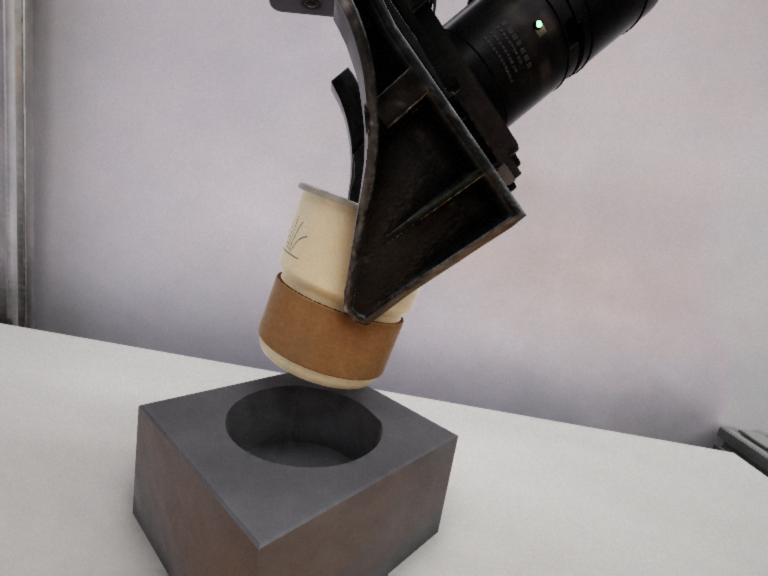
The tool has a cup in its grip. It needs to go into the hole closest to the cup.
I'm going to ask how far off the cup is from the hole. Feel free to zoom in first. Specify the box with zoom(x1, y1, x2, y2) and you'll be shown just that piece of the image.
zoom(130, 240, 430, 540)
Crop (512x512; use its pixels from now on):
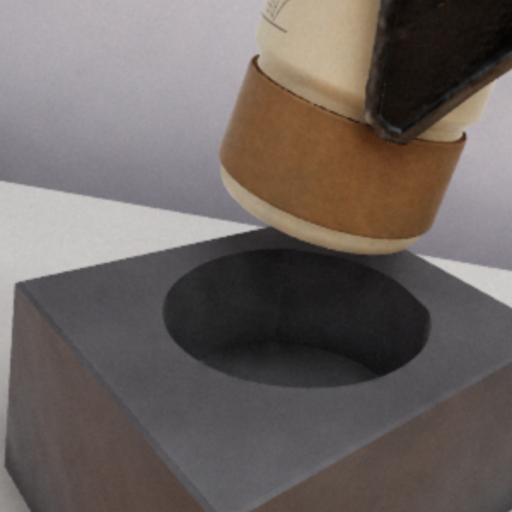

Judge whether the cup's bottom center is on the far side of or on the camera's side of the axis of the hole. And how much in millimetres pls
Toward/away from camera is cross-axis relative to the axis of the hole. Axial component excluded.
31.0 mm to the far side

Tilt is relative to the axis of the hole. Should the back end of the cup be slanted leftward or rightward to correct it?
It should be slanted leftward.

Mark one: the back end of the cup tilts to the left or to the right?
right
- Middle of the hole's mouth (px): [302, 306]
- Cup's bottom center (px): [319, 206]
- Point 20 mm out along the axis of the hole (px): [311, 238]

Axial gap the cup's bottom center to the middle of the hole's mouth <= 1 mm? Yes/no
No
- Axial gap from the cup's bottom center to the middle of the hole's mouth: 17.2 mm
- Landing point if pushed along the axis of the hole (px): [312, 256]
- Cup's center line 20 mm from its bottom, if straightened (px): [328, 145]
